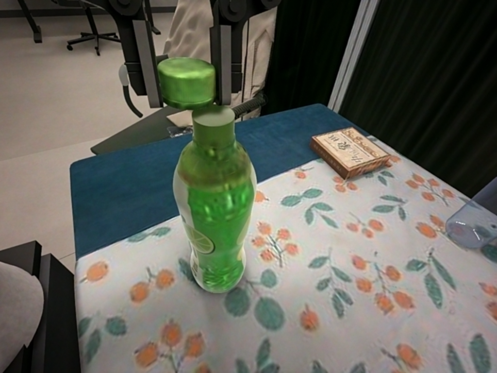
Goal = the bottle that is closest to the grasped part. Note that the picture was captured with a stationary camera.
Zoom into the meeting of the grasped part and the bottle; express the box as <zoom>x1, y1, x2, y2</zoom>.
<zoom>120, 10, 290, 180</zoom>
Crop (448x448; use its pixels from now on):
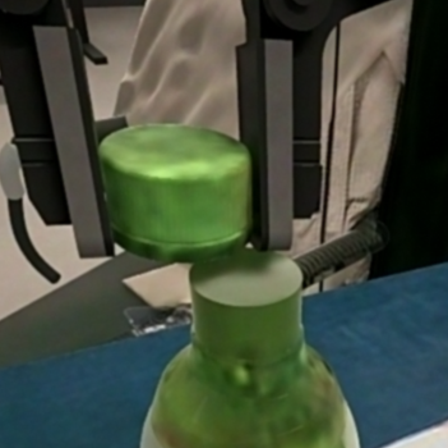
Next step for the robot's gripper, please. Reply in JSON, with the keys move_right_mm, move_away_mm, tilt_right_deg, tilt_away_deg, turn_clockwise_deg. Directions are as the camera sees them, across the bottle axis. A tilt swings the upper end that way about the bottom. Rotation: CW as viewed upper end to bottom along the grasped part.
{"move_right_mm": 13.2, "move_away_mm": -5.9, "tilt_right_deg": -2, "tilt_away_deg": 0, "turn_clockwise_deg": 0}
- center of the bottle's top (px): (246, 274)
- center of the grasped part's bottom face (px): (182, 229)
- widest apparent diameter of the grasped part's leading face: 144 px
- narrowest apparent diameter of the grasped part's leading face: 64 px
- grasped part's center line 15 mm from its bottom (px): (176, 157)
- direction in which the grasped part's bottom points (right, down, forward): [-0.11, 0.70, 0.71]
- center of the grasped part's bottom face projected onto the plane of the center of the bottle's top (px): (185, 262)
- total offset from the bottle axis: 14 mm
